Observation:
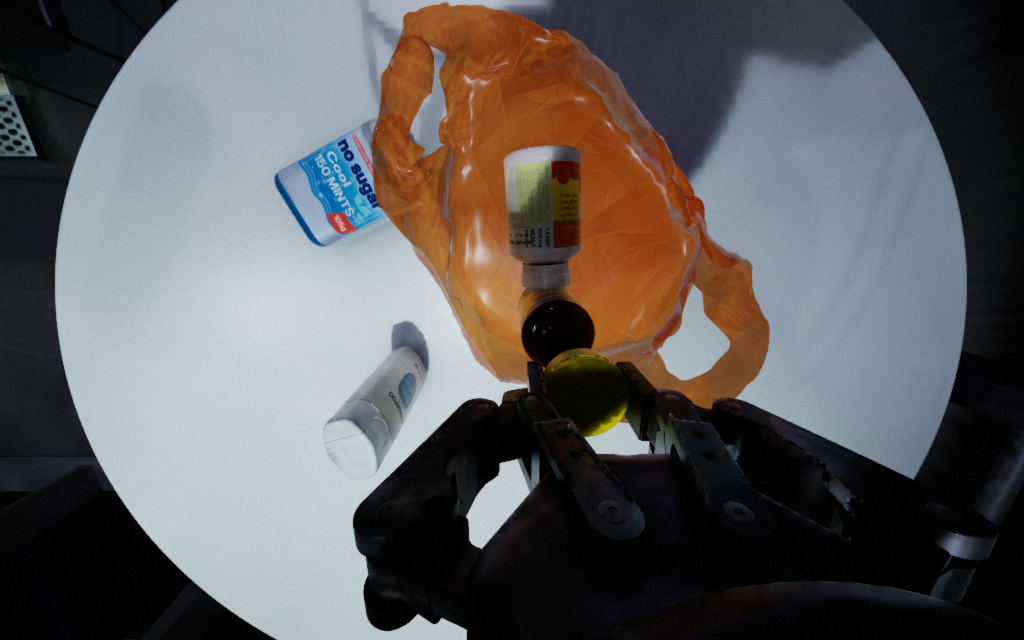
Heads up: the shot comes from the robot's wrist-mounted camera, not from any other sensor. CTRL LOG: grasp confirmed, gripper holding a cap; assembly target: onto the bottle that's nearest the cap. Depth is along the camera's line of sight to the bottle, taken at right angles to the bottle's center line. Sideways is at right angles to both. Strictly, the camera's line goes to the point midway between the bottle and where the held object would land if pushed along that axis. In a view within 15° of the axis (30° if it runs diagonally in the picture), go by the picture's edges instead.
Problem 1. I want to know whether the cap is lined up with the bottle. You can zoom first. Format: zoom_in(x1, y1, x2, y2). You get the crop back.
zoom_in(460, 290, 640, 470)
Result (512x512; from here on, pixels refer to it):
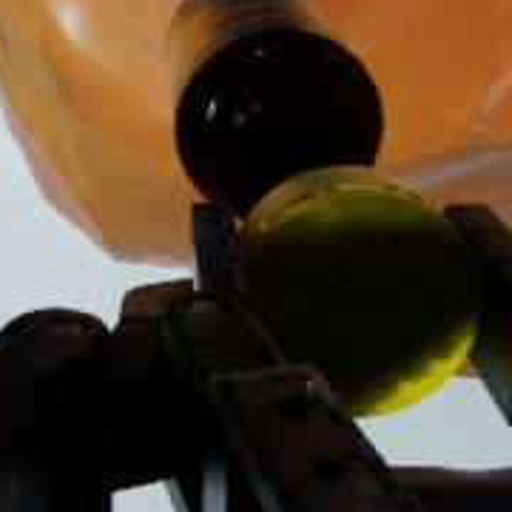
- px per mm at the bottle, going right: 4.7
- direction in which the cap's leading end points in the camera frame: [0.00, -0.24, 0.97]
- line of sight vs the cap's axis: 28°
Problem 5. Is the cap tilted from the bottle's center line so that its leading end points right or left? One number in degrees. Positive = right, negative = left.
-1
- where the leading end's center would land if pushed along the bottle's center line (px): [306, 188]
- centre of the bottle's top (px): [295, 170]
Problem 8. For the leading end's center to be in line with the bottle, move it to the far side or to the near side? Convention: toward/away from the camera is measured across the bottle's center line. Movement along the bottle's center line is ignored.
near side
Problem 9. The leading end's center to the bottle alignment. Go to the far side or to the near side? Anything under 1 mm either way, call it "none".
near side
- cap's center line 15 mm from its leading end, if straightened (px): [360, 319]
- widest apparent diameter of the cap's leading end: 227 px
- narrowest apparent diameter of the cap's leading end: 205 px
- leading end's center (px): [341, 272]
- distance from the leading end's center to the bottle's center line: 4.8 mm
